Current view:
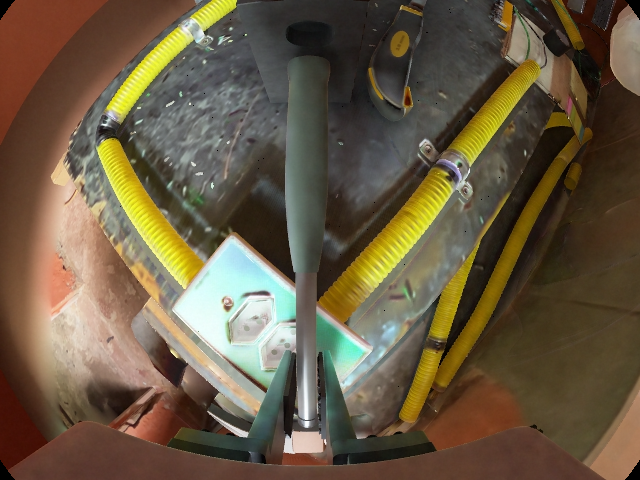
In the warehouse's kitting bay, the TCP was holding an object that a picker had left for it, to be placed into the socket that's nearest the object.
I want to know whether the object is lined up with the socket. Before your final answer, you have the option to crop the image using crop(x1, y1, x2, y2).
crop(220, 0, 420, 200)
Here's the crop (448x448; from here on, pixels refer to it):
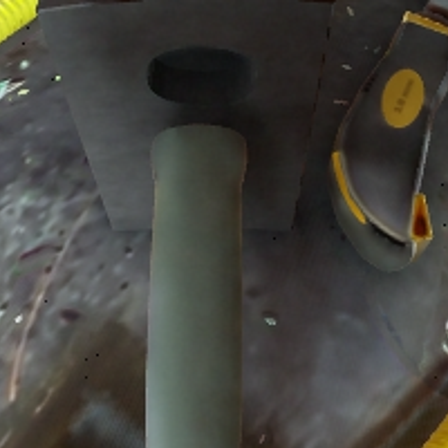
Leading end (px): (200, 142)
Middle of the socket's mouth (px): (201, 77)
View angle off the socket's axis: 44 degrees
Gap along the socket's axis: 11.7 mm
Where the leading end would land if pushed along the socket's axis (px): (201, 113)

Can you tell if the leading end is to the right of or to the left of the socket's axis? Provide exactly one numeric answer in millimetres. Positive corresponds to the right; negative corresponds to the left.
0.6

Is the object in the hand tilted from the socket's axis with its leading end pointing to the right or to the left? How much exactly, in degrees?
0 degrees

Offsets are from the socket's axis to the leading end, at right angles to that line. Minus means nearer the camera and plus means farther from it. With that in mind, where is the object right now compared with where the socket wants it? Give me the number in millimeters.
+15.5 mm

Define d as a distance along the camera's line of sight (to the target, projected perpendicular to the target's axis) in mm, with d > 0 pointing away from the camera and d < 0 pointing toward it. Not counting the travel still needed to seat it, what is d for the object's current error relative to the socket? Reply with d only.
15.5
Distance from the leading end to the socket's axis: 15.5 mm
